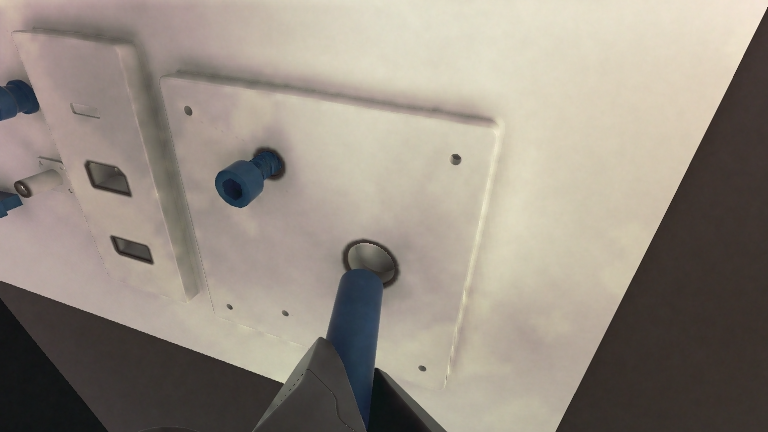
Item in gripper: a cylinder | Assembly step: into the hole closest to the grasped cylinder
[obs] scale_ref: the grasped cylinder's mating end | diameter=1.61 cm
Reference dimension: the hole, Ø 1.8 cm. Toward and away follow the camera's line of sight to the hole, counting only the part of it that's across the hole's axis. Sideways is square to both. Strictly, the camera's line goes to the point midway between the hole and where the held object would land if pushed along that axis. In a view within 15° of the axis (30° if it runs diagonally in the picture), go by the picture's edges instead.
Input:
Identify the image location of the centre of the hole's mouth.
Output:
(370, 265)
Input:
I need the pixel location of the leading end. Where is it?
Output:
(361, 285)
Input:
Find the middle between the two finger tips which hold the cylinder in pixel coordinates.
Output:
(349, 365)
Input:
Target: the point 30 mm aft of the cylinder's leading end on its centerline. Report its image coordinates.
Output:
(348, 358)
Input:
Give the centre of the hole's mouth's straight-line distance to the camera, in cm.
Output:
14.1 cm
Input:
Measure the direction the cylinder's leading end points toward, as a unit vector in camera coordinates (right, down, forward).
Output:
[0.08, -0.56, 0.83]
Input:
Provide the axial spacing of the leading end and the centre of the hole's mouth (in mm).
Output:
6.1 mm
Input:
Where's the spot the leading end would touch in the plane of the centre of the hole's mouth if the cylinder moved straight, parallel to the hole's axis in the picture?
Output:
(367, 274)
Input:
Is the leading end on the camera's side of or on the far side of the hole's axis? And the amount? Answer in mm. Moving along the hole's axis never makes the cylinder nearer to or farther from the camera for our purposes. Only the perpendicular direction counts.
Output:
far side, 4.5 mm
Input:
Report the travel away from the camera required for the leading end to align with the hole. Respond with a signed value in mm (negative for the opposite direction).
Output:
-4.5
